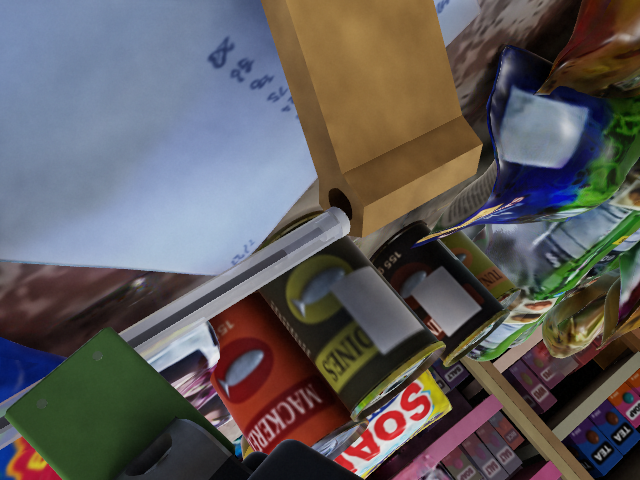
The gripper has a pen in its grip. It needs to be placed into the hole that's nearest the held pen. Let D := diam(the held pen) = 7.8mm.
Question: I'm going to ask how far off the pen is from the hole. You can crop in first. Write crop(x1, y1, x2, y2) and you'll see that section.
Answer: crop(250, 130, 400, 280)
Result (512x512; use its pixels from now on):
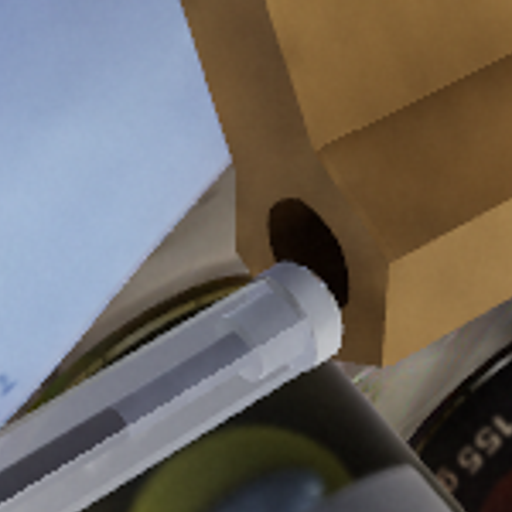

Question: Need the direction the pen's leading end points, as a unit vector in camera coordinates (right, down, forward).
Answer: [0.76, -0.47, 0.44]

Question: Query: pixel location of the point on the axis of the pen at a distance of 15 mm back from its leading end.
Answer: (151, 402)

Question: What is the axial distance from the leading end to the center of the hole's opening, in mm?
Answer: 3

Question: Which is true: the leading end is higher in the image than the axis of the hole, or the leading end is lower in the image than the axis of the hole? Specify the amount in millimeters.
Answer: 3 mm lower

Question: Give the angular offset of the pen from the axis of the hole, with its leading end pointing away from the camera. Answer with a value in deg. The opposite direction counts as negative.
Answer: -1.0

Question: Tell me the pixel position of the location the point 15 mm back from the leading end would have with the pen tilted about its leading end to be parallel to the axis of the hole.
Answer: (147, 393)

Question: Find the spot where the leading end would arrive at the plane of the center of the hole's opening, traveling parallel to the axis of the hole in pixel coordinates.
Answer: (340, 290)

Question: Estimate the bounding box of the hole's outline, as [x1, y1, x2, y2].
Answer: [267, 197, 349, 314]

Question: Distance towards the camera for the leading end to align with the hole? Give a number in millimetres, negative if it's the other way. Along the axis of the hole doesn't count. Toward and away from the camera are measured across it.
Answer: -2

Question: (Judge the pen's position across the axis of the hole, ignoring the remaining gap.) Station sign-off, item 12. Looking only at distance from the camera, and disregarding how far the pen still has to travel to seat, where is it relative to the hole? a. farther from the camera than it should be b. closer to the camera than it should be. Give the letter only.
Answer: b

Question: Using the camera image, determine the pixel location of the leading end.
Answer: (312, 304)

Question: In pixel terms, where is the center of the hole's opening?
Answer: (307, 256)

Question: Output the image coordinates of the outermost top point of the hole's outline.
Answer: (277, 198)

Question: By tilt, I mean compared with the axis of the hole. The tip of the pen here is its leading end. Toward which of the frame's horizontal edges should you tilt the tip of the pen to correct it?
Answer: Toward the bottom edge

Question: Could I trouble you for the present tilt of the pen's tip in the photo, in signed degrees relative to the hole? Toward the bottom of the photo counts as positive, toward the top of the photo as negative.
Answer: -2.6°

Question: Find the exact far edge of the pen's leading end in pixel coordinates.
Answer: (289, 316)
